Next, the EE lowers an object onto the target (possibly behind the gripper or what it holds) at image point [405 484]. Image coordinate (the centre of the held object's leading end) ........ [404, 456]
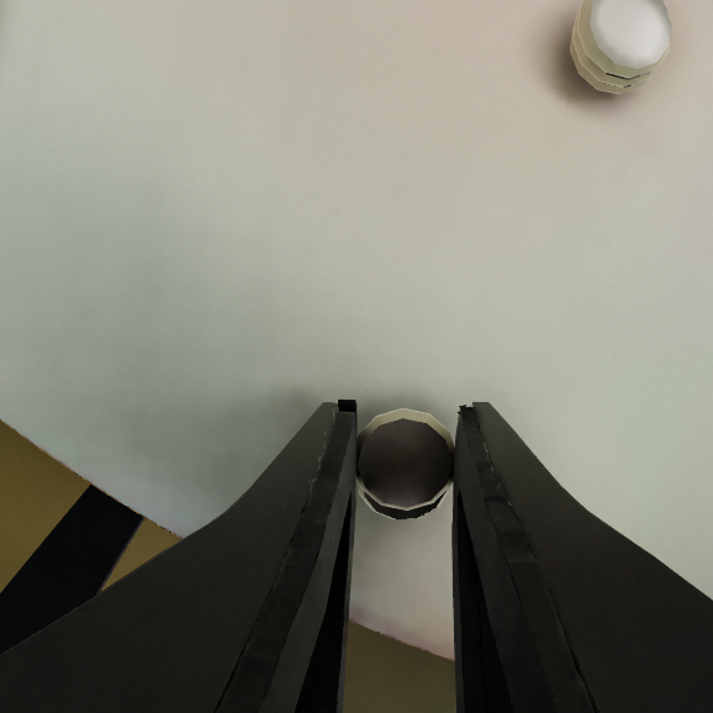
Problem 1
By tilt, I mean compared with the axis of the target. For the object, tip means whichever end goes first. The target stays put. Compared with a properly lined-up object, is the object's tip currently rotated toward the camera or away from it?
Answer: The tip is rotated 12° away from the camera.
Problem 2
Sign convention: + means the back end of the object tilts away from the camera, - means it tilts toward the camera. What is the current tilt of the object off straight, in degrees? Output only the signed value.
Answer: -12
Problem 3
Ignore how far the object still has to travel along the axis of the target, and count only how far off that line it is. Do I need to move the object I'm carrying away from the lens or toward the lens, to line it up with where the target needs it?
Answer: I need to move it away from the lens.
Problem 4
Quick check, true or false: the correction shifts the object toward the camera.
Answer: False
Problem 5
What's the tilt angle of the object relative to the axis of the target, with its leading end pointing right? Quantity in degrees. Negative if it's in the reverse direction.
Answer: 2
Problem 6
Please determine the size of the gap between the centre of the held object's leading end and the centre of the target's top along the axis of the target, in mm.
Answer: 4.4
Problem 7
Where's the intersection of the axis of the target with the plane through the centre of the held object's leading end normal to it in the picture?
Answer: [406, 496]
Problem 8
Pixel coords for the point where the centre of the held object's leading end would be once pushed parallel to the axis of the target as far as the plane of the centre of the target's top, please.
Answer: [403, 445]
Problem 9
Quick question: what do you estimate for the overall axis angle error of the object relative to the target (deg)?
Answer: 12
